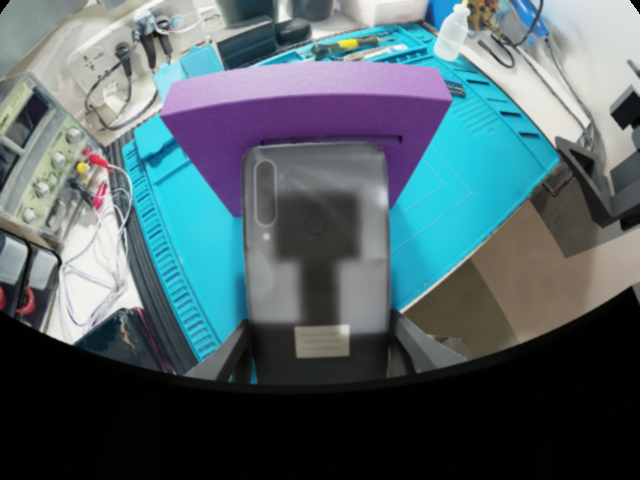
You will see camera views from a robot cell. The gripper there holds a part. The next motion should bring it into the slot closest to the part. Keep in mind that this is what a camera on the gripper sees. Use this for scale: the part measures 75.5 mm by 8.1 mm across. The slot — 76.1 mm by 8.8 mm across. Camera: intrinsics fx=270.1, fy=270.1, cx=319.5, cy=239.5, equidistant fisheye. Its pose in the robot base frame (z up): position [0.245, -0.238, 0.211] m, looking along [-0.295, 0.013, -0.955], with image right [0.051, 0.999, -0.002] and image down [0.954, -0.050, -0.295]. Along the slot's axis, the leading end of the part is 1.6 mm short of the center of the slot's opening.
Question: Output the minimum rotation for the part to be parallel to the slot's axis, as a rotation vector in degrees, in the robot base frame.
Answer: [0, -20, 1]
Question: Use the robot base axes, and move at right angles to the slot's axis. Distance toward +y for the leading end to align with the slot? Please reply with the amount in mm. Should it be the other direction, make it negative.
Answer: 10
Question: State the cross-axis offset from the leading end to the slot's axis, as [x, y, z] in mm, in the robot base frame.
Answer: [0.0, 10.4, 0.0]
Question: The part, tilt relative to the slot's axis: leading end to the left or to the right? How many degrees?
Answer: 2° right
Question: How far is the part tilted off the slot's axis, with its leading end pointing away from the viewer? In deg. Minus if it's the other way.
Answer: -20
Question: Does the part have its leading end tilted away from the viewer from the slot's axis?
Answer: no
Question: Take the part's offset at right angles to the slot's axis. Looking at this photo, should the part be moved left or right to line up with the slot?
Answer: It should be moved right.
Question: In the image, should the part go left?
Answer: No
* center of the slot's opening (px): x=332, y=140
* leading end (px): x=313, y=143
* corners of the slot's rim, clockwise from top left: x=259, y=139, x=404, y=135, x=400, y=145, x=262, y=149
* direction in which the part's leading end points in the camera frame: [-0.04, -1.00, -0.04]
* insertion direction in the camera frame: [-0.05, -0.95, 0.30]
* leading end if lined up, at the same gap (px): x=333, y=142
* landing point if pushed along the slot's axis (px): x=313, y=141
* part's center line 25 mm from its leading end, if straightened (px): x=315, y=184
